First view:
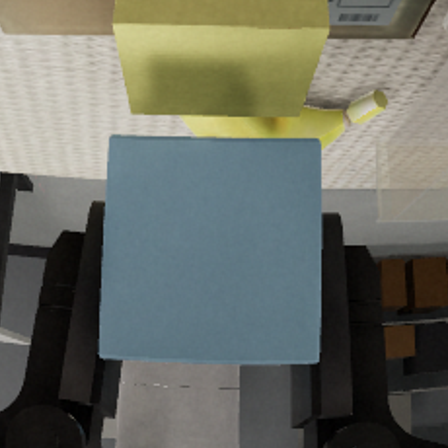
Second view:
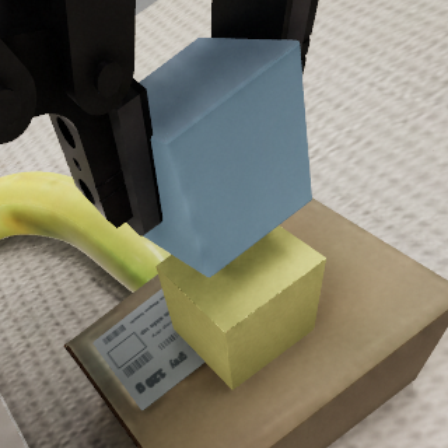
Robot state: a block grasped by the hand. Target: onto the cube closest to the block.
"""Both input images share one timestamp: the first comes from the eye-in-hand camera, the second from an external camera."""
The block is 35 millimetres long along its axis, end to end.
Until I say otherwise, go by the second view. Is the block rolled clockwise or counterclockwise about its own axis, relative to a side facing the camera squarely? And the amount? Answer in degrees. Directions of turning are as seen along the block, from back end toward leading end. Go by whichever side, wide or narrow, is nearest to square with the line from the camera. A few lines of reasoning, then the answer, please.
Across its leading end, its midline runs from (172, 256) to (267, 184)
Square to the camera, that would run from (162, 241) to (282, 196)
So it's rolled about 30° counterclockwise
Answer: 30° counterclockwise

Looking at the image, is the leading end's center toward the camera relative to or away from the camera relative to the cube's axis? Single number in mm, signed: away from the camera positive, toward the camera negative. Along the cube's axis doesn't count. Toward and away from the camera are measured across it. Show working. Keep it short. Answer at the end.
The second view: leading end at (220, 220), cube at (234, 262)
The first view: leading end at (214, 152), cube at (218, 78)
Let g be the gap along the axis, d the offset away from the second view's camera, and s the offset to the right in the second view
s ≈ -2.8 mm
In the second view it looks 11.8 mm out along the axis: 0.67 g + 0.75 d + 0.01 s = 11.8
In the first view it looks 13.6 mm out along the axis: 0.89 g + 0.38 d - 0.27 s = 13.6
Solving: g = 12.4 mm, d = 4.7 mm
Answer: 4.7

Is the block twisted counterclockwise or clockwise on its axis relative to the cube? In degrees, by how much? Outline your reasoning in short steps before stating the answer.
Across its leading end, its midline runs from (172, 256) to (267, 184)
Matched to the cube, that would run from (171, 255) to (268, 184)
So it's rolled about 1° counterclockwise
Answer: 1° counterclockwise

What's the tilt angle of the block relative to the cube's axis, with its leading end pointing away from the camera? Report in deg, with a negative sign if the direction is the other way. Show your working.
Leading end at (220, 220)
30 mm back along its center line: (190, 108)
If it were straight, that would be at (207, 115)
The difference has a component of 14.6 px away from the camera
At about 2.81 px/mm, that's 14.6 / 2.81 = 5.2 mm
Its back end leans asin(5.2 / 30) = 10° that way, so its leading end points toward the camera
Answer: -10

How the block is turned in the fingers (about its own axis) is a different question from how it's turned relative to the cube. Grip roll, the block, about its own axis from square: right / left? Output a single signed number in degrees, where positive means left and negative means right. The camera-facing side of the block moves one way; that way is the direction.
0

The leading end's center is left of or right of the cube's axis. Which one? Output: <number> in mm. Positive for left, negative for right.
2.8

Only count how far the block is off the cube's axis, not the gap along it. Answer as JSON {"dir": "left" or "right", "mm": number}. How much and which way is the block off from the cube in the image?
{"dir": "left", "mm": 2.8}
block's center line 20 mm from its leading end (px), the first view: (212, 263)
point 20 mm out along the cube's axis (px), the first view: (216, 182)
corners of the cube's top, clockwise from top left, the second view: (153, 265), (243, 199), (327, 257), (225, 333)
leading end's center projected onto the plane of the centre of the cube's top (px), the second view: (223, 252)
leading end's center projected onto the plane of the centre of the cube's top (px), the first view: (215, 91)
